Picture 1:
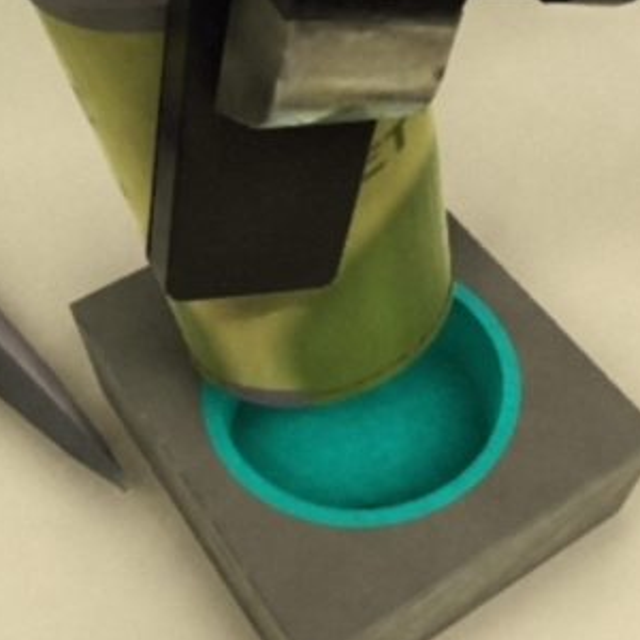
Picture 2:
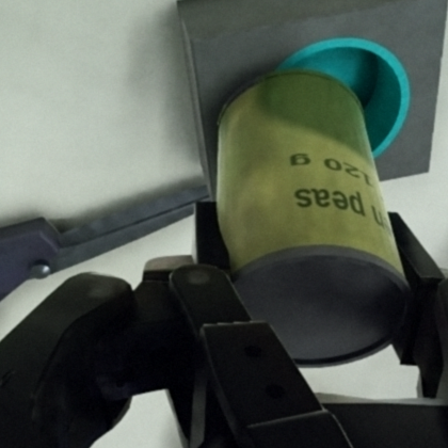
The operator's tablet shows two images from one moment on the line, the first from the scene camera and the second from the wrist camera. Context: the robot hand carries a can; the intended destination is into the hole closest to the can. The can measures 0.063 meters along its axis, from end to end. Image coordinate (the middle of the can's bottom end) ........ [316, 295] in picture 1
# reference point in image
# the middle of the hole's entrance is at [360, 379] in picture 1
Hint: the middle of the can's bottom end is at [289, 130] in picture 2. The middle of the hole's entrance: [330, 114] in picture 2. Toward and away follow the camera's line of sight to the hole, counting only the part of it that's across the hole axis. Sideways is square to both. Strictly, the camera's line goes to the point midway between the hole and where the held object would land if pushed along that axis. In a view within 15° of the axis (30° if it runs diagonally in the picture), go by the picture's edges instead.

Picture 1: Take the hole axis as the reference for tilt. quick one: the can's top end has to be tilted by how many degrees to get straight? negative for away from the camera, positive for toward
+5.7°
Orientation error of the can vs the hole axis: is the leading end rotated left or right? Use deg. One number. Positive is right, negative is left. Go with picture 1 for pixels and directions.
10.5
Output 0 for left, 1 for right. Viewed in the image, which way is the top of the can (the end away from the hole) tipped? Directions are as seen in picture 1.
0
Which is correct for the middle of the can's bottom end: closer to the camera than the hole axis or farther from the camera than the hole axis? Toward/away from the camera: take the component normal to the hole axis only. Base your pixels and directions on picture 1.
farther
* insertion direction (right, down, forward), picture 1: [0.00, 0.51, 0.86]
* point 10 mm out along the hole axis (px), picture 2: [342, 132]
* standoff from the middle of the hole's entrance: 5.4 mm
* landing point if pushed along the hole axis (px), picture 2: [284, 120]
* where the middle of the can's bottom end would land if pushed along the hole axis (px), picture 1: [316, 315]
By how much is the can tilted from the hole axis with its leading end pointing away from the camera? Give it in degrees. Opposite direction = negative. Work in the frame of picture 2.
-1.1
